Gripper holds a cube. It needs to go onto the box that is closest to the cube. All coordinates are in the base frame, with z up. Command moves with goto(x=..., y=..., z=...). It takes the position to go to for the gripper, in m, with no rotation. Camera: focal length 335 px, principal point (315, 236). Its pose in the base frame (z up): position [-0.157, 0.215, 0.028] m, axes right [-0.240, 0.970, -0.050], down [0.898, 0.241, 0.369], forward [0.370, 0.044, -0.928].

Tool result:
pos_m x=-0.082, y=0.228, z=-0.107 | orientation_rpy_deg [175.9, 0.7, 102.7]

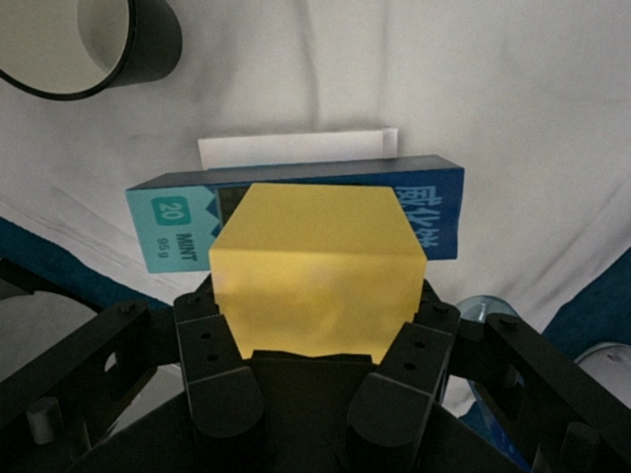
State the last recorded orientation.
[175.9, 0.7, 102.7]

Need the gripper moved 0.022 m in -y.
goto(x=-0.082, y=0.206, z=-0.107)
